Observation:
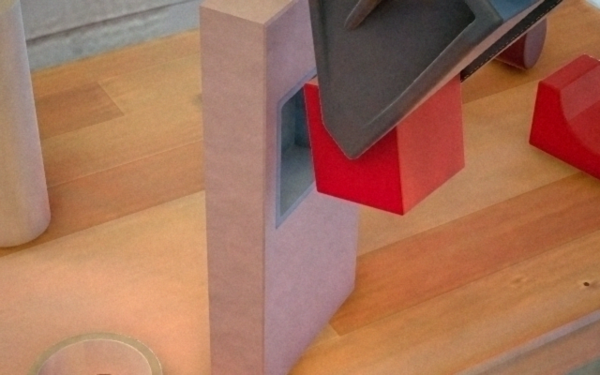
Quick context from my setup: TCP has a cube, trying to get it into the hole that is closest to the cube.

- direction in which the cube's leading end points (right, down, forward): [-0.77, -0.23, 0.60]

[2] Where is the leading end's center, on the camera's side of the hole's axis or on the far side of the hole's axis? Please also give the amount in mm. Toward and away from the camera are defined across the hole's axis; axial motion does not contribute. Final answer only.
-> camera's side, 6.9 mm

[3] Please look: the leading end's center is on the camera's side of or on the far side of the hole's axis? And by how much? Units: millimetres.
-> camera's side, 6.9 mm
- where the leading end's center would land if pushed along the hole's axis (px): (309, 106)

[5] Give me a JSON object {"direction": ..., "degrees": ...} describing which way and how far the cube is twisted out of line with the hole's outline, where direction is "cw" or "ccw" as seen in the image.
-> {"direction": "cw", "degrees": 2.4}

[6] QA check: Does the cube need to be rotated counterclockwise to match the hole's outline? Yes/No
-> Yes
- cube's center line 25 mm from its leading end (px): (422, 136)
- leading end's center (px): (343, 117)

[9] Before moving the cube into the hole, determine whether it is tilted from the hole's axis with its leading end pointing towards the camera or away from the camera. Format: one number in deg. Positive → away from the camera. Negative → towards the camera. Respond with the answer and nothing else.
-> 14.6

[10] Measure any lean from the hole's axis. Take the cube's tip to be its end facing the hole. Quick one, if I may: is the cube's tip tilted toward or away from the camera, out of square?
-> Away
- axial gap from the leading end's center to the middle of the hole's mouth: 10.0 mm
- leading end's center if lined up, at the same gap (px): (343, 144)

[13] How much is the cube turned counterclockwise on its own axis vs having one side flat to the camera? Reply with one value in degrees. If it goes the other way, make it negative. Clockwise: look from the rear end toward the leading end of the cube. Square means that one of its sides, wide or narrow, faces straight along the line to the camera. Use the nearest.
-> 31.6

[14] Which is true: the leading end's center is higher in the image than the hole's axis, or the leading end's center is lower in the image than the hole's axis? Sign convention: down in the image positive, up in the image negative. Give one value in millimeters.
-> -6.7

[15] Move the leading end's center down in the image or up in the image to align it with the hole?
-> down
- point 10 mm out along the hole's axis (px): (343, 144)
